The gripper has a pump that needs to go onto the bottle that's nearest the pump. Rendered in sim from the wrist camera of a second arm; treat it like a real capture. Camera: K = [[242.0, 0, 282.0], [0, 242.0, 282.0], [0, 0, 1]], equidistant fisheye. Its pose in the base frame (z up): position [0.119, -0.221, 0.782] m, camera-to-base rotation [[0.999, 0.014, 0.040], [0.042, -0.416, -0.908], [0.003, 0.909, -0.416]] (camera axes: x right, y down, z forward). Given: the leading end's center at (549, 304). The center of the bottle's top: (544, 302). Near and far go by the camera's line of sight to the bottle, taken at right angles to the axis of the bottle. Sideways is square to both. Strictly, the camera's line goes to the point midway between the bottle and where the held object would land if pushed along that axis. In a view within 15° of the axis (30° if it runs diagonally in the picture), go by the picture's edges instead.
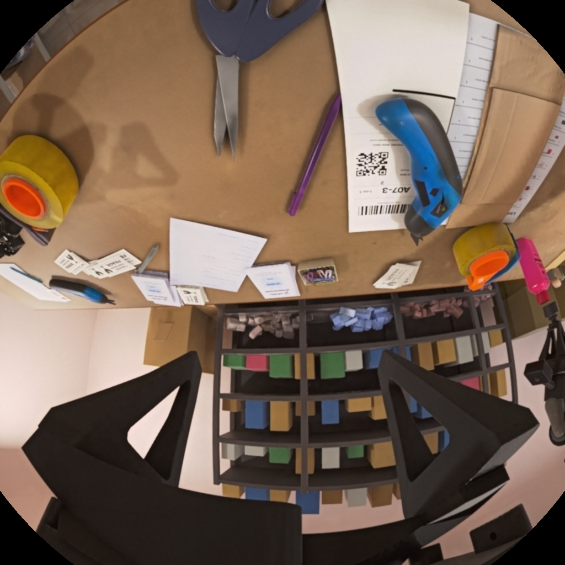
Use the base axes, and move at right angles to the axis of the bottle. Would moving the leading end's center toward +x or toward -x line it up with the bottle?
-x
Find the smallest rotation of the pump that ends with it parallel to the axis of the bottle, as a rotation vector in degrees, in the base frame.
[1, -5, 0]
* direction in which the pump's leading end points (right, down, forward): [-0.09, -0.90, 0.42]
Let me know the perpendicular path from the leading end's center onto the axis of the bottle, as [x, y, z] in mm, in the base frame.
[-17.6, -2.2, 0.0]
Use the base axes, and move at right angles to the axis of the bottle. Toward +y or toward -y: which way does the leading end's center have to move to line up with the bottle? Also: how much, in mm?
Unclear from this view: somewhere between 4.0 mm -y and 7.0 mm +y. A closer look or another angle would help.
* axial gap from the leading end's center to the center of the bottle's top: 5.6 mm
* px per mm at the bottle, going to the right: 0.5
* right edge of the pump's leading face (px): (556, 300)
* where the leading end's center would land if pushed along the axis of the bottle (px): (548, 301)
